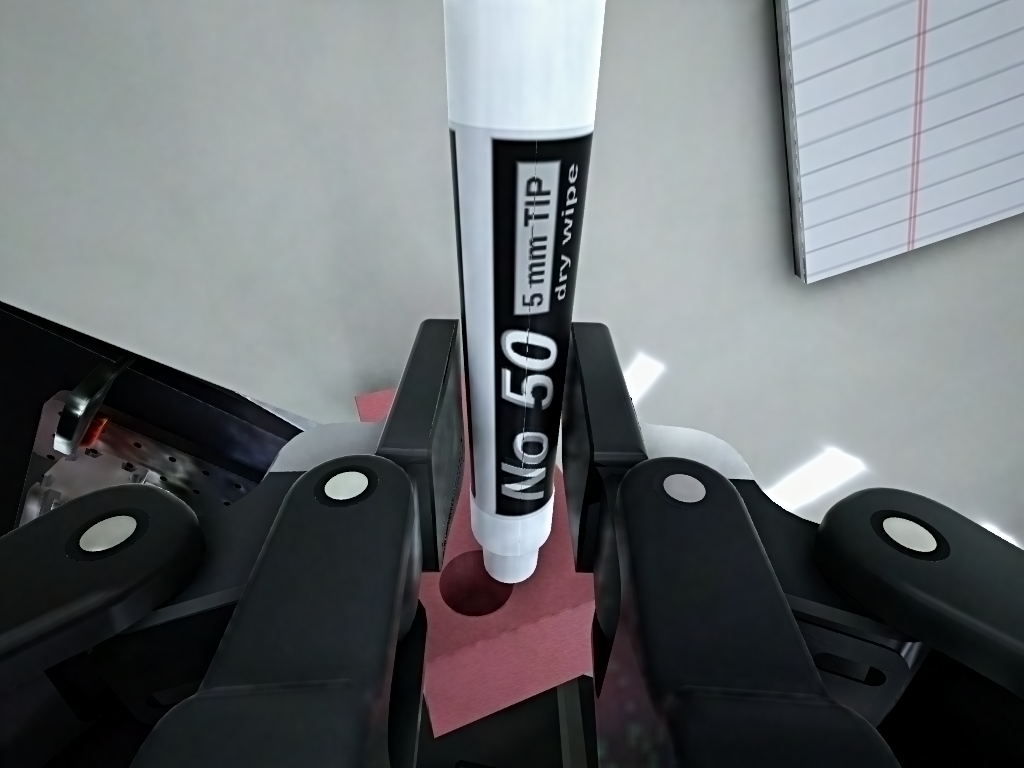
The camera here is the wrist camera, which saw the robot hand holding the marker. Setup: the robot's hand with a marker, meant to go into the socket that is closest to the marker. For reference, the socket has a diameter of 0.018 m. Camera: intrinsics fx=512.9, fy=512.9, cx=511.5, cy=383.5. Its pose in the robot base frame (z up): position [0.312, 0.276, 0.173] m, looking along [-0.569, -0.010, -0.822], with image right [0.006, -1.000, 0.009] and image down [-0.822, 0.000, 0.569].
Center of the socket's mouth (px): (476, 581)
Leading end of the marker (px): (510, 559)
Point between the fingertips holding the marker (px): (513, 372)
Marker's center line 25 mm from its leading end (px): (512, 481)
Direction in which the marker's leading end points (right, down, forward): [-0.02, 0.82, 0.57]
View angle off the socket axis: 34 degrees
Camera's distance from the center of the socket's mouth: 13.3 cm
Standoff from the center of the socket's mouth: 12 mm
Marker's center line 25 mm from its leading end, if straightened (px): (510, 480)
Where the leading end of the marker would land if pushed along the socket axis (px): (510, 589)
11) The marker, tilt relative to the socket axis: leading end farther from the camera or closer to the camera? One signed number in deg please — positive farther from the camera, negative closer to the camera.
0
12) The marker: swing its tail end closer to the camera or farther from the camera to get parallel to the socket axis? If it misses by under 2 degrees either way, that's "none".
none
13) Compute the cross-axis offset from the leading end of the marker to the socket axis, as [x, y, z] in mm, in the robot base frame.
[0.0, 8.1, -2.3]
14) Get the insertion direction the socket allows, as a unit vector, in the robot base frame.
[-1.00, 0.00, 0.00]
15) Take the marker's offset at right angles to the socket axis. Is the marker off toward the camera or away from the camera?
toward the camera
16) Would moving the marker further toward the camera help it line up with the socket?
No
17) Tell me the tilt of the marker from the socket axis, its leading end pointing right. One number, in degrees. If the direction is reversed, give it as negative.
-1
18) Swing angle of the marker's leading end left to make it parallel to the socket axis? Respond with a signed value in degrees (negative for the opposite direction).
-1
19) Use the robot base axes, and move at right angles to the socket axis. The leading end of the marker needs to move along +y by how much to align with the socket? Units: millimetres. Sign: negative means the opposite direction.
8
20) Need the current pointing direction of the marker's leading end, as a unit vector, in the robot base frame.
[-1.00, 0.01, -0.01]
